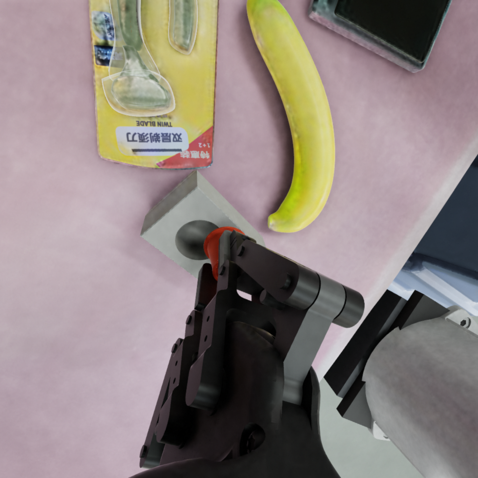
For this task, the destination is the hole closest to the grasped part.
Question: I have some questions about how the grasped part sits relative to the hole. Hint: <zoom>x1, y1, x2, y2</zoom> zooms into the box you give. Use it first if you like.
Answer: <zoom>130, 170, 290, 330</zoom>
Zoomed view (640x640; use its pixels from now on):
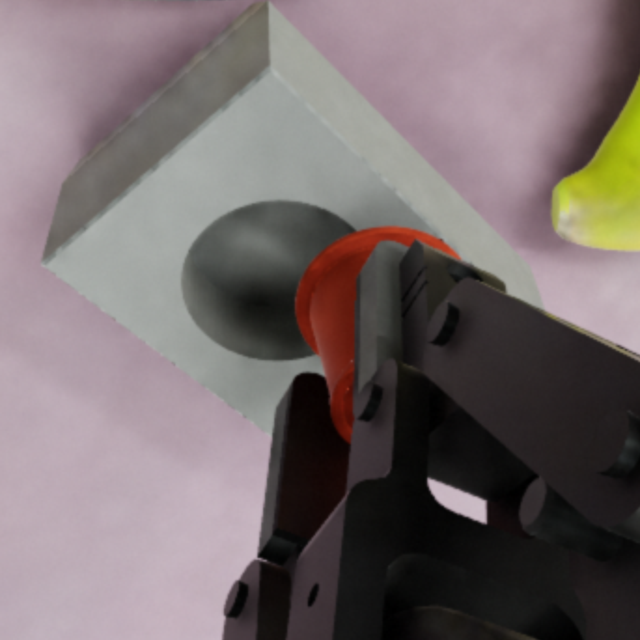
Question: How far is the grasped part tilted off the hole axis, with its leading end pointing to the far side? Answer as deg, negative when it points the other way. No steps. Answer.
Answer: 0
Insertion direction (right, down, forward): [-0.13, -0.56, 0.82]
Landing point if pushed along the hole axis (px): (381, 276)
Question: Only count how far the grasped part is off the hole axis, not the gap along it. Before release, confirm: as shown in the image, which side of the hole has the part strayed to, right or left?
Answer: Right
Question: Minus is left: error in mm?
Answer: 18.0 mm
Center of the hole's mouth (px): (280, 284)
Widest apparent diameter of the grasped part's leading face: 179 px
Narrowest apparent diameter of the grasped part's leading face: 145 px
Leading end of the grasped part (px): (385, 300)
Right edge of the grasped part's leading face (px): (473, 292)
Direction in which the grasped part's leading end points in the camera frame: [-0.12, -0.55, 0.82]
